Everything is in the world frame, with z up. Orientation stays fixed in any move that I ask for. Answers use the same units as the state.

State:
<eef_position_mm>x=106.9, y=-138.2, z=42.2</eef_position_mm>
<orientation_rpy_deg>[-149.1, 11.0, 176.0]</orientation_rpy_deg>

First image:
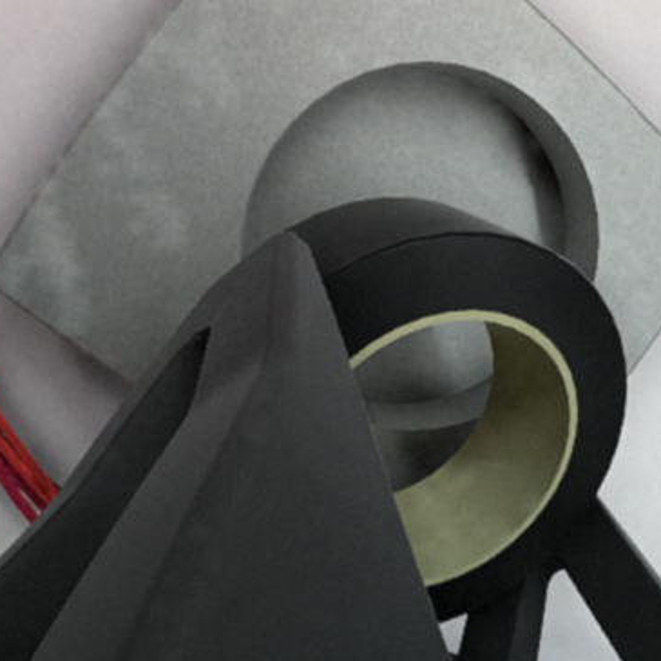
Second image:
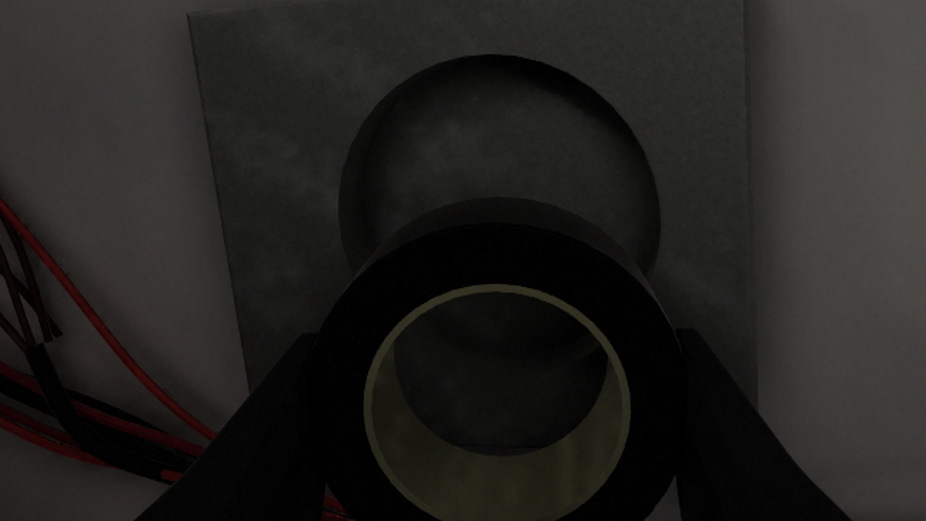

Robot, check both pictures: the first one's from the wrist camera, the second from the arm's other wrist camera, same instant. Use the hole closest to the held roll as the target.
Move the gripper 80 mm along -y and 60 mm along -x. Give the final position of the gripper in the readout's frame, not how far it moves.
x=46.9, y=-218.2, z=42.2
